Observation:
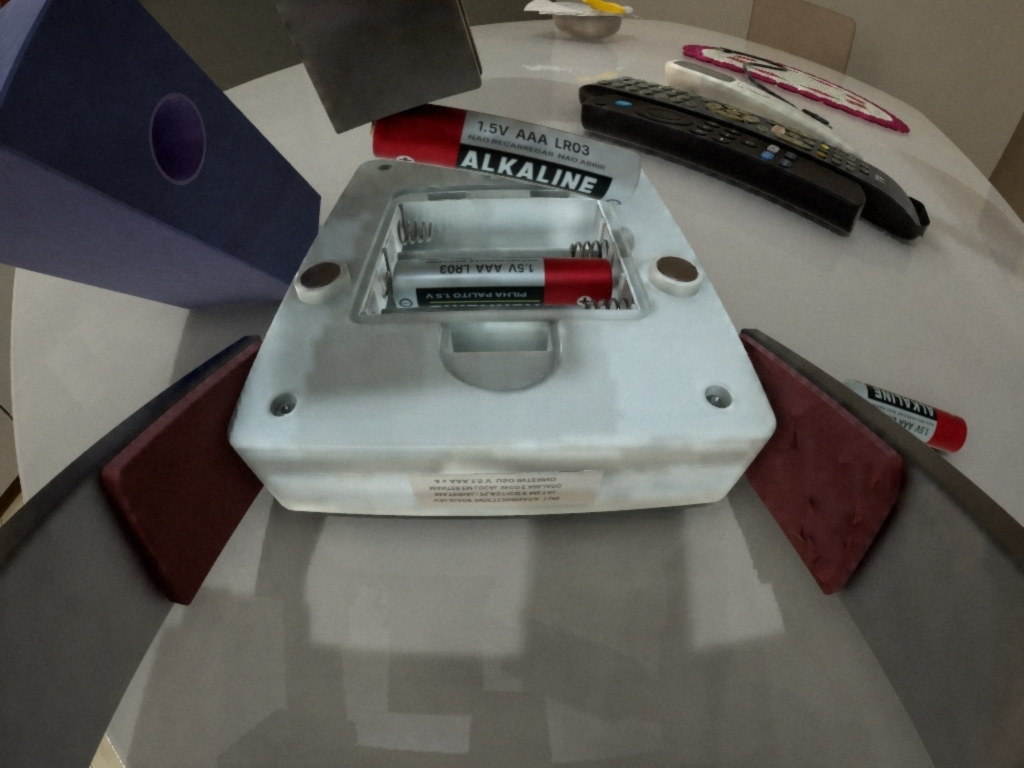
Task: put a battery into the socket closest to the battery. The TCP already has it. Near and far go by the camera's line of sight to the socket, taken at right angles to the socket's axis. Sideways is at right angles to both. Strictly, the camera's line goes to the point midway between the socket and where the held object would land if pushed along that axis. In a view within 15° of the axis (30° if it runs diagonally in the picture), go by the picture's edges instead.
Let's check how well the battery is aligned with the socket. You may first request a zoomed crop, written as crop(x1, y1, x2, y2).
crop(70, 0, 630, 560)
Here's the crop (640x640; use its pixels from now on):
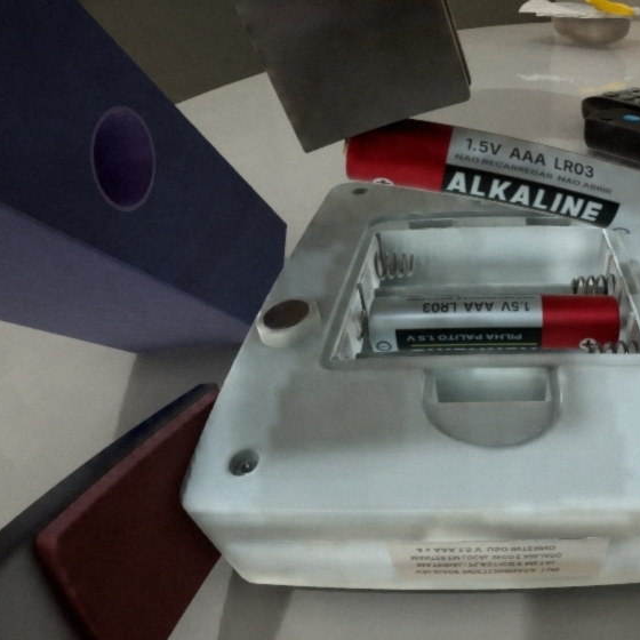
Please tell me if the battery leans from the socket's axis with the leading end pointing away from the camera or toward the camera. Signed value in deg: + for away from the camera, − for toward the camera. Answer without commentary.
-4
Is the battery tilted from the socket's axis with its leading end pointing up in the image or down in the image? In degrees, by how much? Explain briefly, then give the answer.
Leading end at [345, 145]
30 mm back along its center line: [551, 181]
If it were straight, that would be at [559, 136]
The difference has a component of 46.1 px down in the image
At about 6.7 px/mm, that's 46.1 / 6.7 = 6.9 mm
Its rear end leans asin(6.9 / 30) = 13° that way, so its leading end points up in the image
So: Up, 13°
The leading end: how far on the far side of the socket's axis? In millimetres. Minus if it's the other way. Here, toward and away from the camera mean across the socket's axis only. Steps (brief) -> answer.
Leading end at [345, 145], socket at [125, 158]
Gap along the axis ≈ 32.9 mm
Pushed straight in, it lands at [153, 181]
Its miss has a component of 24.8 px away from the camera
Scale that way ≈ 3.68 px/mm
Offset = 24.8 / 3.68 = 6.7 mm
So: 6.7
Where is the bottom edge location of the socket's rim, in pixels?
[133, 205]
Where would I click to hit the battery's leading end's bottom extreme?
[340, 178]
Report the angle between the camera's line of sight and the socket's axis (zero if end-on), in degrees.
53°
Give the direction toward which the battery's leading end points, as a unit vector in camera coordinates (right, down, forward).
[-0.97, -0.13, -0.21]
